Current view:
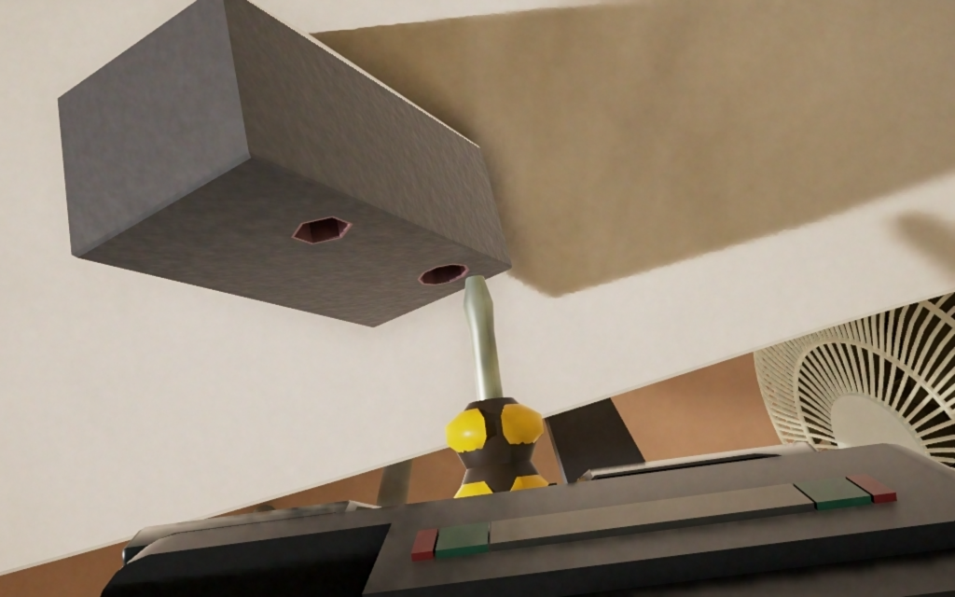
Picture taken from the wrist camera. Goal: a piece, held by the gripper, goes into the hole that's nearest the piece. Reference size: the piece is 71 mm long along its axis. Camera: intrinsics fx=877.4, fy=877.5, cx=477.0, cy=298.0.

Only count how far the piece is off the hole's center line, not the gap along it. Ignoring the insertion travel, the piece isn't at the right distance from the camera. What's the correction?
Move it farther from the camera.
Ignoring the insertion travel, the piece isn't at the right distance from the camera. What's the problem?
It's too close to the camera.
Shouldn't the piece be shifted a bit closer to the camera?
No
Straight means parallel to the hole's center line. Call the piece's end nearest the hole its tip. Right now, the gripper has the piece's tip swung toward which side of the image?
Right
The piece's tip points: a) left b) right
b
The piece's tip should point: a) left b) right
a
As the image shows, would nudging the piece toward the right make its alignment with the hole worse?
Yes
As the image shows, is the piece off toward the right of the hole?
Yes
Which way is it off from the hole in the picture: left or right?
Right
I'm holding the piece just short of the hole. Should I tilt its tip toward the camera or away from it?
Away from the camera.
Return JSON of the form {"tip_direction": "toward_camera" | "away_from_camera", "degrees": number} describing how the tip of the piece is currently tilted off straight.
{"tip_direction": "toward_camera", "degrees": 6}
